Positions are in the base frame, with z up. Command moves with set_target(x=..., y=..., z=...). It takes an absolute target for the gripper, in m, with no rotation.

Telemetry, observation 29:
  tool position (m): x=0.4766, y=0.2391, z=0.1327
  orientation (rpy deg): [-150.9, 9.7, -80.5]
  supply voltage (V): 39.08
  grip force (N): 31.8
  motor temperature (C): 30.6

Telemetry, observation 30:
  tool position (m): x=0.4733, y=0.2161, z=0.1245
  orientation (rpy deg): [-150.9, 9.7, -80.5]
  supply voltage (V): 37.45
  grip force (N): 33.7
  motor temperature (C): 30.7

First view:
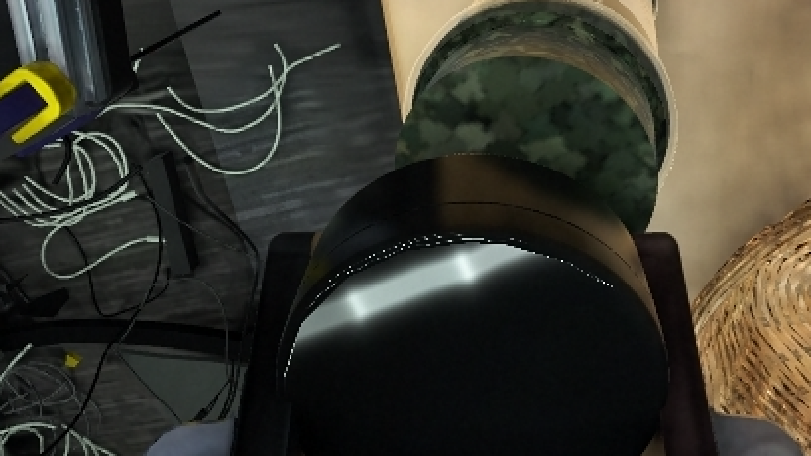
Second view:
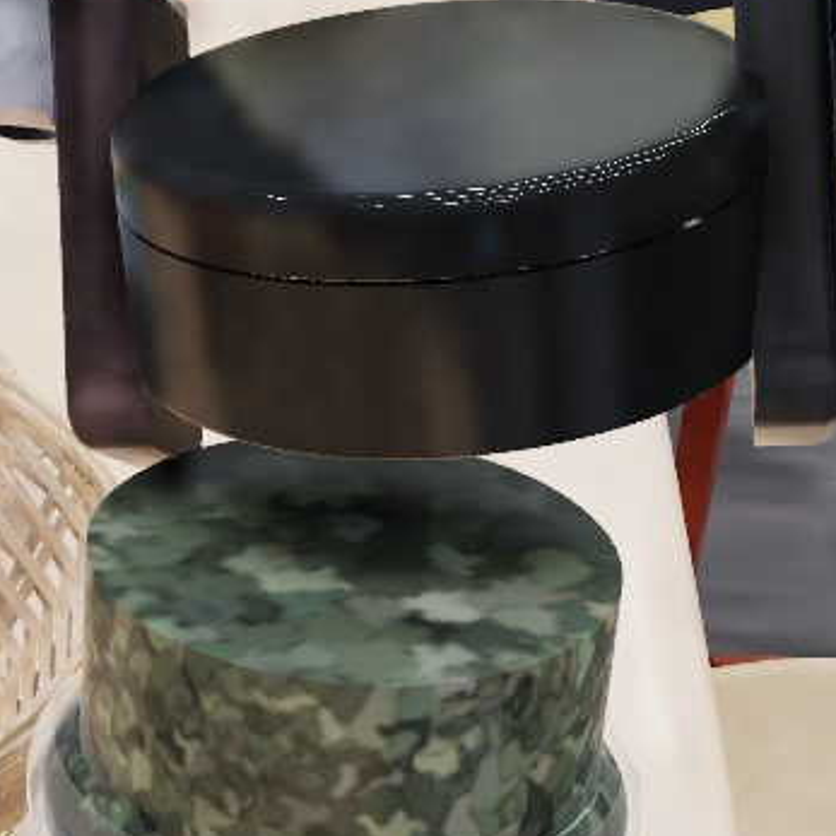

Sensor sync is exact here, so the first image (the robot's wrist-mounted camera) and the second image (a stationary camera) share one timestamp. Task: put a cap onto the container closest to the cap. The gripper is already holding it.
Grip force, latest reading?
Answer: 33.7 N
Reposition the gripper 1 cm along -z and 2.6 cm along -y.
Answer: set_target(x=0.4733, y=0.1901, z=0.1145)
